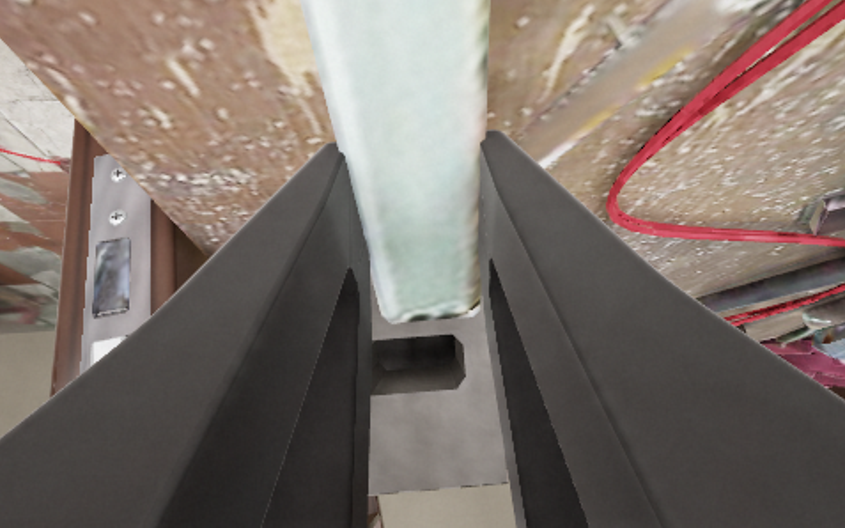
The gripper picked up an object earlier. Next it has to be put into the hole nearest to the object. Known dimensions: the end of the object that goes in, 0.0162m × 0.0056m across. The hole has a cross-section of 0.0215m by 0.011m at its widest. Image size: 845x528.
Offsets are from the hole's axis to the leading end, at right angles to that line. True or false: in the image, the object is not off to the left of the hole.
True
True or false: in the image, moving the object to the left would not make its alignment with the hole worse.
True
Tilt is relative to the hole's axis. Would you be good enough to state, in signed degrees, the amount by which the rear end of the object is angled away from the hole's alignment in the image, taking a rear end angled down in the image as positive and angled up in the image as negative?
-34°
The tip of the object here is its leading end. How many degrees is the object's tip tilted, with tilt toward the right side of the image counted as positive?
4°
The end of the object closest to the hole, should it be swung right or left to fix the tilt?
It should be swung left.
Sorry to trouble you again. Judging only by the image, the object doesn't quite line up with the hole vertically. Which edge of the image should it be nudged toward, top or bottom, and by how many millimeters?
Bottom, 11.9 mm
